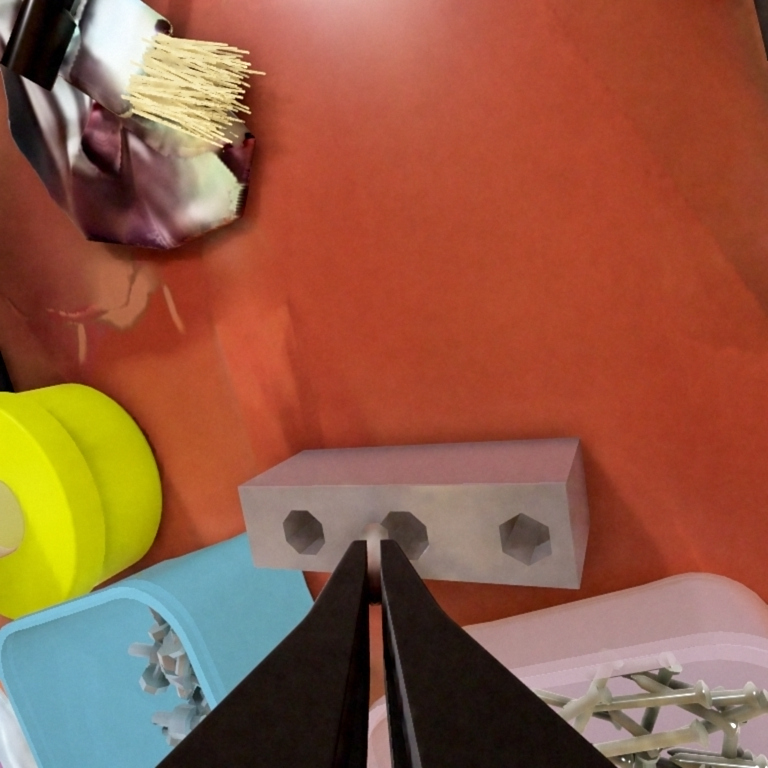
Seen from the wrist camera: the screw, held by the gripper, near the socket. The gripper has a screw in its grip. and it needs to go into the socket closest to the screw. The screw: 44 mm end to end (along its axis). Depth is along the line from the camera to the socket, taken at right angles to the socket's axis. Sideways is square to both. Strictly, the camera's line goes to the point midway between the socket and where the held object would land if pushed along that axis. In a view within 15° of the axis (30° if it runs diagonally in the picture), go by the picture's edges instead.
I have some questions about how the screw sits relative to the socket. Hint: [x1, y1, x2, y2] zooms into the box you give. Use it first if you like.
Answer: [300, 430, 520, 650]
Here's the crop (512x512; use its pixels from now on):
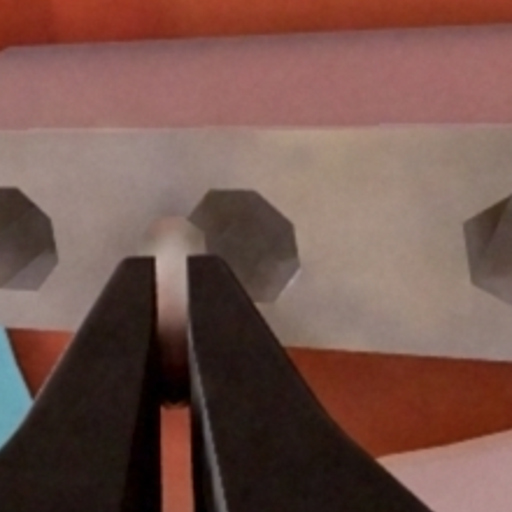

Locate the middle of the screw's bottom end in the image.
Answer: (172, 248)

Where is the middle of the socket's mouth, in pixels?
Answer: (241, 246)

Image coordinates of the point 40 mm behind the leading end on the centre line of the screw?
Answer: (173, 381)

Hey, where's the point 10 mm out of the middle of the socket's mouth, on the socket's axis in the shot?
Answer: (205, 288)

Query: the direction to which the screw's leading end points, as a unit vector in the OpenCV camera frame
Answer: [-0.02, 0.02, 1.00]

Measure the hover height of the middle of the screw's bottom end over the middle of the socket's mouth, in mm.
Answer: 3 mm

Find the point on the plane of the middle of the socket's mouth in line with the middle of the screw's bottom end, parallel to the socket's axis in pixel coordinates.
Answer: (182, 238)

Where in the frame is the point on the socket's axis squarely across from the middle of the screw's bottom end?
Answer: (232, 257)

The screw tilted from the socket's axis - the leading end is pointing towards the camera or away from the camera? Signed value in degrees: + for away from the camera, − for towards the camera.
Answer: 26

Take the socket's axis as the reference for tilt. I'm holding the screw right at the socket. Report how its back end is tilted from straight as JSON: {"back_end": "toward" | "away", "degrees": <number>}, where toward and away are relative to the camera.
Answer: {"back_end": "toward", "degrees": 26}

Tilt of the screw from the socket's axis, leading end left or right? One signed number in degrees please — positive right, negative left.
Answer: -11

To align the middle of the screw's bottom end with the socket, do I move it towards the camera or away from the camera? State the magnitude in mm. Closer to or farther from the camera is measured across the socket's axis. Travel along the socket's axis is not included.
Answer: Towards, 5 mm

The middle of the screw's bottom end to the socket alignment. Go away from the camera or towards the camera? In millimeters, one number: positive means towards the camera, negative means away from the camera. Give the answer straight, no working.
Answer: 5
